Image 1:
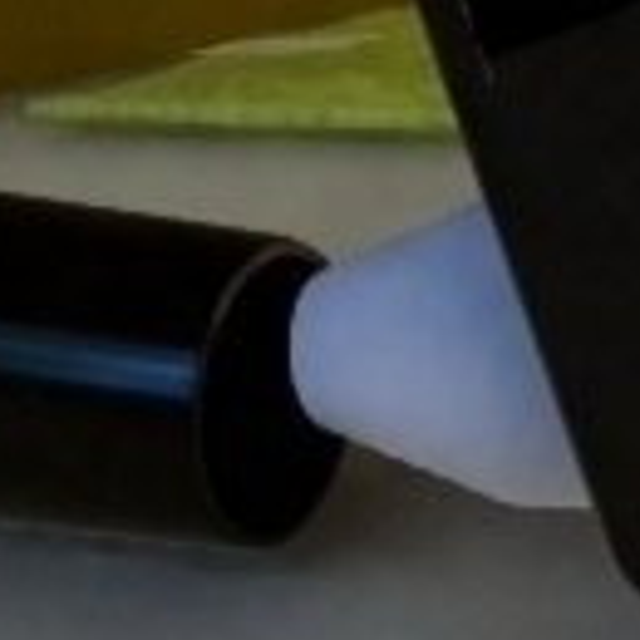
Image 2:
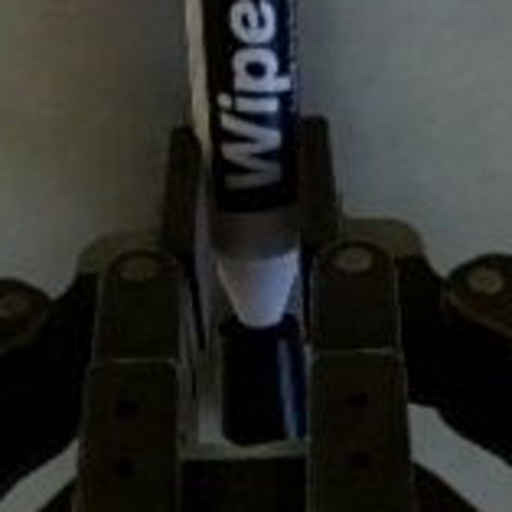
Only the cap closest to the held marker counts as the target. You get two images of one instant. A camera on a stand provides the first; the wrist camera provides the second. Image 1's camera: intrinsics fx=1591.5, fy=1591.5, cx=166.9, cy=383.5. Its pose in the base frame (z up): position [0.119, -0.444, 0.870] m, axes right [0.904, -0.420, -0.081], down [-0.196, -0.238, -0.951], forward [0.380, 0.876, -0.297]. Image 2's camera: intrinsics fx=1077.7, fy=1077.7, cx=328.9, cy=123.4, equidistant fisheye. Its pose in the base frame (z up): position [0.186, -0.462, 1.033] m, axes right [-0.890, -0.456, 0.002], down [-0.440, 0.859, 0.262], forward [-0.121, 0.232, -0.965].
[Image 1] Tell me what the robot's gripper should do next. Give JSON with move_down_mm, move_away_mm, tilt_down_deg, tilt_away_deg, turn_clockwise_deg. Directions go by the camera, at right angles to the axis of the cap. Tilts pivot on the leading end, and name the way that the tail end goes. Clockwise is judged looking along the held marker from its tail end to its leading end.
{"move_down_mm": 2.7, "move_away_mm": 1.7, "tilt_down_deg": 6, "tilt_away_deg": 3, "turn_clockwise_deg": 0}

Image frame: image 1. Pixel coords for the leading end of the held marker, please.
x=334, y=349

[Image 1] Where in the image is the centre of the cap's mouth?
x=280, y=396

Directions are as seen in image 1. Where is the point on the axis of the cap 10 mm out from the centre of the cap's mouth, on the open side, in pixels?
x=458, y=420

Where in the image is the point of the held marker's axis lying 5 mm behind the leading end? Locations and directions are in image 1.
x=424, y=347

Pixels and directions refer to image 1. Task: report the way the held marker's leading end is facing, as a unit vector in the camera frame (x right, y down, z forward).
[-0.79, 0.00, 0.62]

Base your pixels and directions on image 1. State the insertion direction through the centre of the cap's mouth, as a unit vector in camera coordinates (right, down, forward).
[-0.81, -0.11, 0.57]

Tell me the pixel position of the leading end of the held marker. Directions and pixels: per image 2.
x=260, y=315

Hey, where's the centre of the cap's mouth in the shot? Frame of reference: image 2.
x=259, y=326

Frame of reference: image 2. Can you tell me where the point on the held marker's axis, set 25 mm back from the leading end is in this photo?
x=252, y=197

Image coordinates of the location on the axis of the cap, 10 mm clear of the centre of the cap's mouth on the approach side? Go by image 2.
x=255, y=279

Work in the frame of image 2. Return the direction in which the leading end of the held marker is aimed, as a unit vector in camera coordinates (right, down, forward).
[0.03, 0.93, 0.37]

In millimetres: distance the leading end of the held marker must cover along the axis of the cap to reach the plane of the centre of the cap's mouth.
3.7 mm

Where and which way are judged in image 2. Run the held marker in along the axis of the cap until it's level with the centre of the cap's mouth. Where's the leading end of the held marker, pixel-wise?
x=261, y=333

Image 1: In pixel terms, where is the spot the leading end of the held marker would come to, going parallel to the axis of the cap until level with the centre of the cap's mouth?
x=270, y=341

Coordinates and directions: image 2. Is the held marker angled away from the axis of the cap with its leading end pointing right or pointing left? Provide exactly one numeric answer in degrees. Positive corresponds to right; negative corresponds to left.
-0.5
